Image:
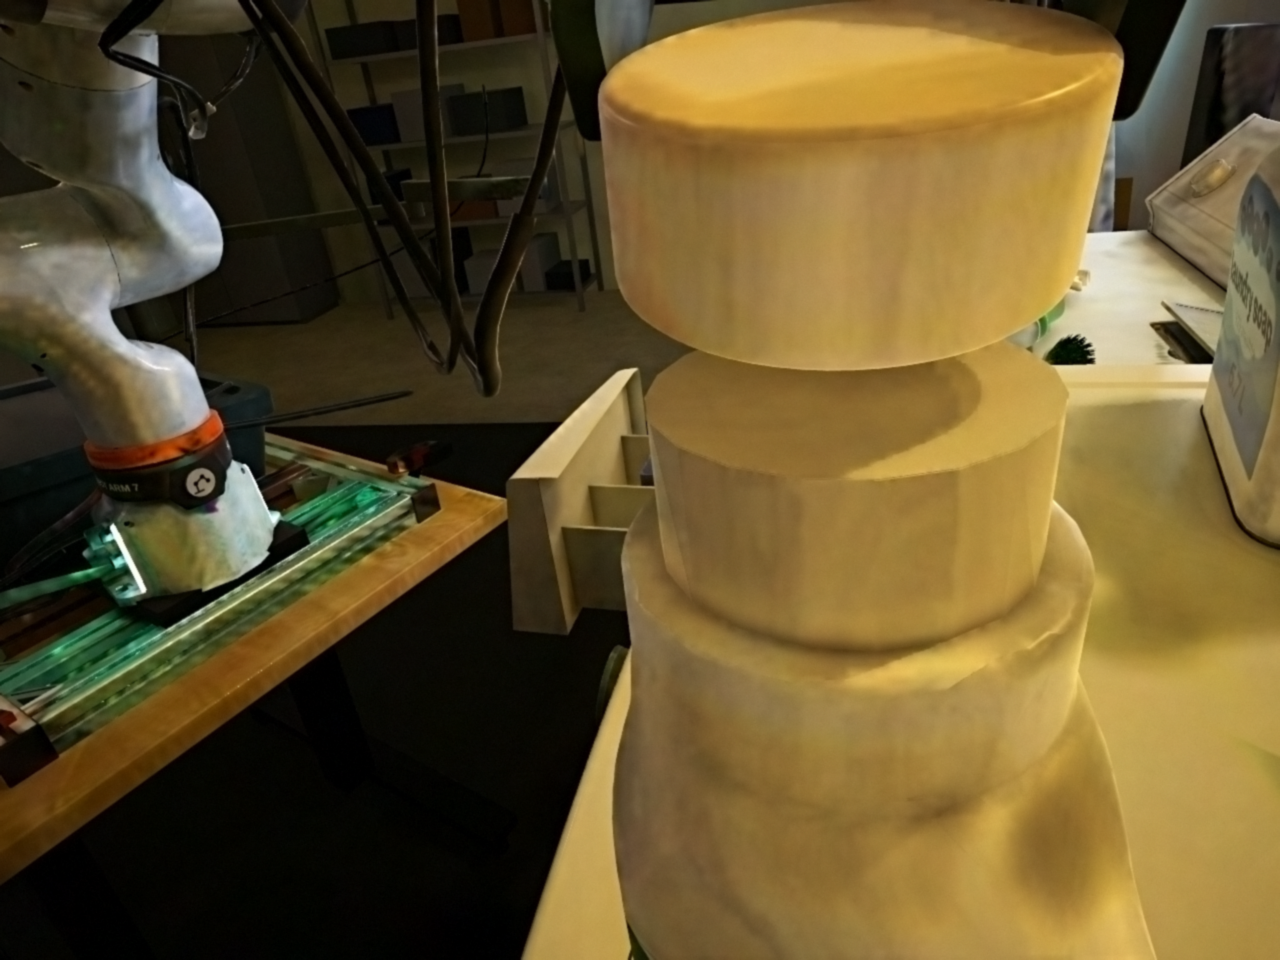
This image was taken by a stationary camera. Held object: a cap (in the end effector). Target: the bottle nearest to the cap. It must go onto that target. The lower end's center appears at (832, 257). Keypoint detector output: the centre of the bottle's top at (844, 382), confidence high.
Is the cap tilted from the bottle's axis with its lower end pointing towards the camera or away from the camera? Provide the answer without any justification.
Away

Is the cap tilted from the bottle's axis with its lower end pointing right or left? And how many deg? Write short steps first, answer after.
Lower end at (832, 257)
20 mm back along its center line: (839, 108)
If it were straight, that would be at (833, 102)
The difference has a component of 6.8 px right
At about 8.1 px/mm, that's 6.8 / 8.1 = 0.8 mm
Its back end leans asin(0.8 / 20) = 2° that way, so its lower end points left
Final answer: Left, 2°

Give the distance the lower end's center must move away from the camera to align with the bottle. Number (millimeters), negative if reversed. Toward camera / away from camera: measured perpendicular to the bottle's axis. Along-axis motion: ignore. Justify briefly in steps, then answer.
Lower end at (832, 257), bottle at (844, 382)
Gap along the axis ≈ 14.5 mm
Pushed straight on, it lands at (832, 354)
Its miss has a component of 28.2 px away from the camera
Scale that way ≈ 2.55 px/mm
Offset = 28.2 / 2.55 = 11.1 mm
Final answer: -11.1

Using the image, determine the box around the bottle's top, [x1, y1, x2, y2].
[646, 319, 1069, 477]

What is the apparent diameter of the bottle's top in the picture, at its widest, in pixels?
423 px

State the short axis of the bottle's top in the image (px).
159 px

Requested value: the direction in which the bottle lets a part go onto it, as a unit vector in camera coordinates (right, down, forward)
[0.11, 0.87, 0.47]

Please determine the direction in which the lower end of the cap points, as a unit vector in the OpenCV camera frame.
[0.11, 0.76, 0.64]
